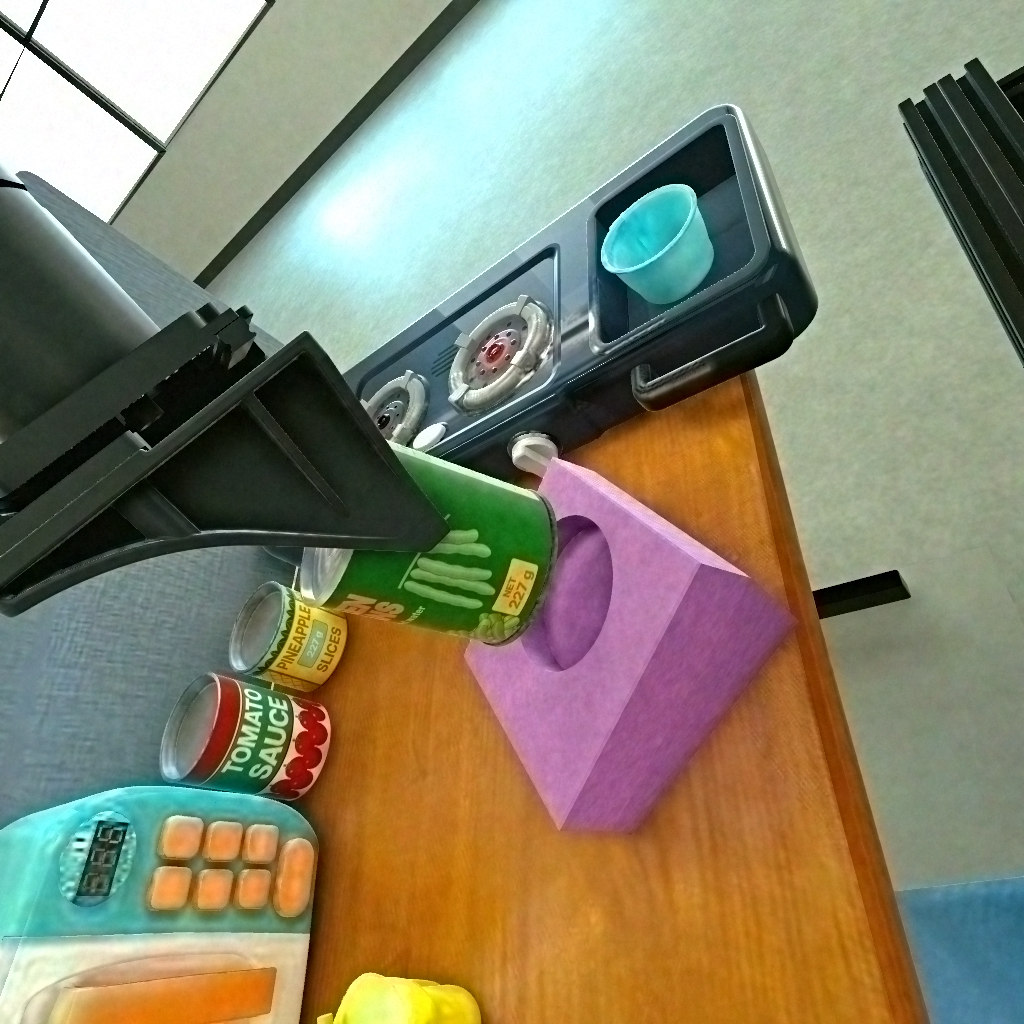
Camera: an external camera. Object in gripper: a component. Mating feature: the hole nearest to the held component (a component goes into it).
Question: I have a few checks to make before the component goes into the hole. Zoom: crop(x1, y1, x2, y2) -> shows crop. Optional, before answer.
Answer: crop(380, 420, 720, 760)
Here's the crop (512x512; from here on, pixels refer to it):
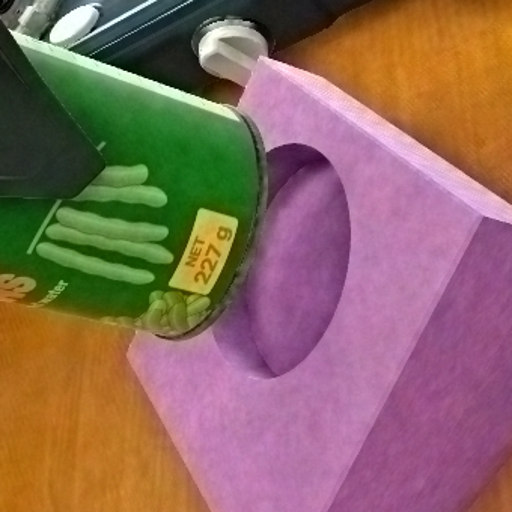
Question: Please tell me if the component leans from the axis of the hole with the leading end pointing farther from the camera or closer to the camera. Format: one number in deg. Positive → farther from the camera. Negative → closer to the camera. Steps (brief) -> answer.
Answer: If it were straight, the component would be seen about 60° from end-on
It's seen about 61° from end-on
Its back end leans 61 - 60 = 1° farther from the camera, so its leading end points closer to the camera
=> -1
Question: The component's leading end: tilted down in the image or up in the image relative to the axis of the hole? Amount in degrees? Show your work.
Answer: Leading end at [197, 220]
30 mm back along its center line: [104, 194]
If it were straight, that would be at [104, 198]
The difference has a component of 4.0 px up in the image
At about 3.7 px/mm, that's 4.0 / 3.7 = 1.1 mm
Its back end leans asin(1.1 / 30) = 2° that way, so its leading end points down in the image
=> Down, 2 degrees
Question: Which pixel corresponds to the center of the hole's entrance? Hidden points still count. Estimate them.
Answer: [271, 258]
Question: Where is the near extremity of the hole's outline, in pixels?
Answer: [346, 276]
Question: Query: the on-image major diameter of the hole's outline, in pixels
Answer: 240 px
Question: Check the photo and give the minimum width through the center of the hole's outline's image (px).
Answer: 138 px
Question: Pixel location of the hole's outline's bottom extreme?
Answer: [245, 375]
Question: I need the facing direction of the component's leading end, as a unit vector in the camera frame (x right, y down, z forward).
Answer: [0.84, 0.28, 0.46]
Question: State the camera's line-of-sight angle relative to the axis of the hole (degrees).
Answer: 55 degrees
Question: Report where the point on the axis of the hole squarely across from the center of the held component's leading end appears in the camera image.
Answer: [193, 240]
